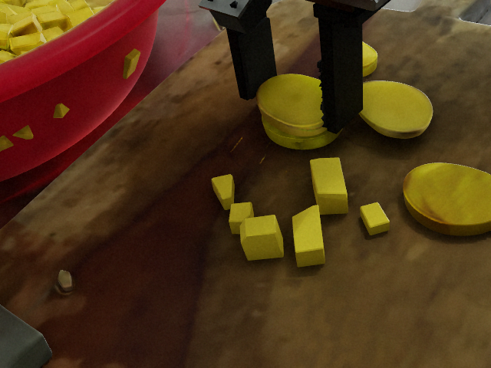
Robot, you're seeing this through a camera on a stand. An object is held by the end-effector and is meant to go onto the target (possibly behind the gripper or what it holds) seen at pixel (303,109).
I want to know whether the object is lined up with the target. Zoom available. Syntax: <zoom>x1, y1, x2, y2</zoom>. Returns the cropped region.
<zoom>200, 60, 360, 220</zoom>
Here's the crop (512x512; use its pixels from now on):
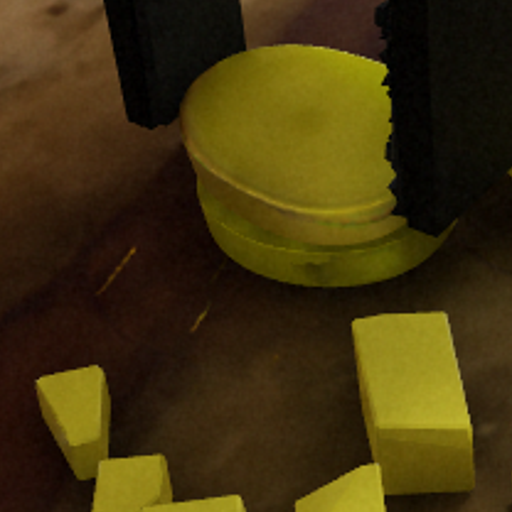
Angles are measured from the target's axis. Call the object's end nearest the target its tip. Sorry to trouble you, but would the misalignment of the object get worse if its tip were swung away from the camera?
Yes
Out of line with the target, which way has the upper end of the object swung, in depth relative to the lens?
Toward the lens
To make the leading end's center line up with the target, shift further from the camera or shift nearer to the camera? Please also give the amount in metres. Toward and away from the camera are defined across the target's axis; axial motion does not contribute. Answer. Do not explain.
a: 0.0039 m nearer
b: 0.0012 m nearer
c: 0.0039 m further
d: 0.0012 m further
c
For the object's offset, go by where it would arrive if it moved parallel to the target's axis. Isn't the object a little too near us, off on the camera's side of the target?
Yes
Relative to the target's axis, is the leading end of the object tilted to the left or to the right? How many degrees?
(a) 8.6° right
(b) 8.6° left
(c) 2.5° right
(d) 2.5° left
c
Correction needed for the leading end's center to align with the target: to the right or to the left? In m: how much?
0.0034 m right
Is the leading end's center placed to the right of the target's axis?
no
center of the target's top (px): (330, 160)
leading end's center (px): (313, 162)
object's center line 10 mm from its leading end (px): (306, 123)
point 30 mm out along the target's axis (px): (316, 34)
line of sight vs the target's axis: 53.3°
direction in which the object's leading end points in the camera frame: [0.19, 0.68, 0.71]
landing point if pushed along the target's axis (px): (314, 174)
